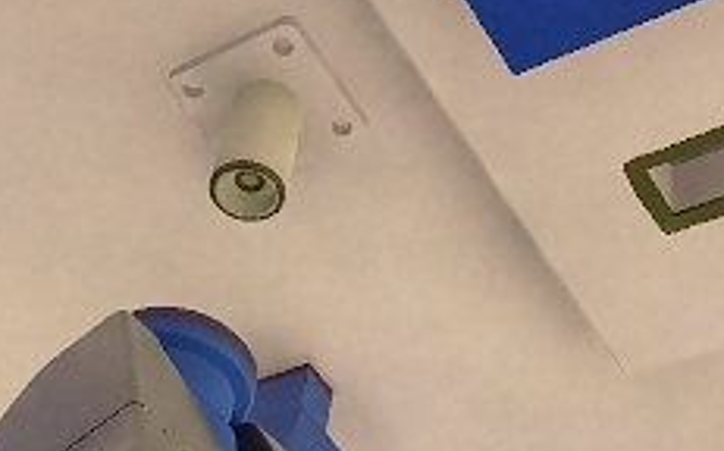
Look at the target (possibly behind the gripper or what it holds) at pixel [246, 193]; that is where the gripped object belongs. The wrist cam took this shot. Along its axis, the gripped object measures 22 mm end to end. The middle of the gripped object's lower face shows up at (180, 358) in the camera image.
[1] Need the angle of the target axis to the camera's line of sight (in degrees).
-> 42
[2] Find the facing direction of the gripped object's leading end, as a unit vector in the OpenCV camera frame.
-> [0.19, -0.70, 0.68]
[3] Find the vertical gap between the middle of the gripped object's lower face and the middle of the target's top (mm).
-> 31.8
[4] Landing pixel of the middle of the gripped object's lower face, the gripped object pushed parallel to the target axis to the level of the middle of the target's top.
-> (235, 139)
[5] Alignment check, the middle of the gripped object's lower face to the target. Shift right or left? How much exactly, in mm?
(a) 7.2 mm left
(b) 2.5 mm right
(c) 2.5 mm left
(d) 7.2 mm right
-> b
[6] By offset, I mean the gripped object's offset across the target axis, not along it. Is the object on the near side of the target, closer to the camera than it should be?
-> Yes
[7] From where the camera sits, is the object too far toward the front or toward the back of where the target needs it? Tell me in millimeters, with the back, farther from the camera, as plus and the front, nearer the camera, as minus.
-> -7.0 mm
